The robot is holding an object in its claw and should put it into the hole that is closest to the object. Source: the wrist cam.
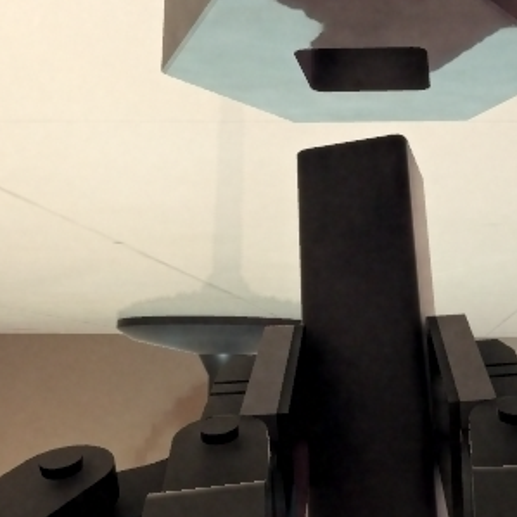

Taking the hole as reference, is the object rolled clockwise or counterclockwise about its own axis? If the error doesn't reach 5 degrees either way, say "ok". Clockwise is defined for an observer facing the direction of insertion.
Counterclockwise

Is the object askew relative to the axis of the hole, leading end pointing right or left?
Left

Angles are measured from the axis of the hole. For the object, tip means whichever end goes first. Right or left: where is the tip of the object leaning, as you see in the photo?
left

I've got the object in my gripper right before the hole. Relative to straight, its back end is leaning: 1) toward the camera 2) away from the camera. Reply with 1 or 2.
1

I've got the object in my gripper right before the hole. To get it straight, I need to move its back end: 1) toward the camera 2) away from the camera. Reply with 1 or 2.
2

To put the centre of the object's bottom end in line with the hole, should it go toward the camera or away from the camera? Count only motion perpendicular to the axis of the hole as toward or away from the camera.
Away

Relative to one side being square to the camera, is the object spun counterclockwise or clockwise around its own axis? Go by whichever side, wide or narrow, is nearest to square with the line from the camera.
Counterclockwise

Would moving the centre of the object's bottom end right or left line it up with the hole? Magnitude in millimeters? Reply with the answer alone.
0.4 mm right

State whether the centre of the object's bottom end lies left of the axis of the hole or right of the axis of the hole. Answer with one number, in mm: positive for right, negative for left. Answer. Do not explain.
-0.4
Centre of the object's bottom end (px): [362, 166]
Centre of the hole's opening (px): [365, 71]
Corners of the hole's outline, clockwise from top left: [291, 49], [426, 46], [430, 90], [312, 92]
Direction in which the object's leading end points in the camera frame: [-0.06, -0.92, 0.39]

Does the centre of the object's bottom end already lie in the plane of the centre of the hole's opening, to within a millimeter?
No
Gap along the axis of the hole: 21.2 mm
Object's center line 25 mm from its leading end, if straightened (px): [360, 293]
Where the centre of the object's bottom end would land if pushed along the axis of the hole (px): [363, 63]
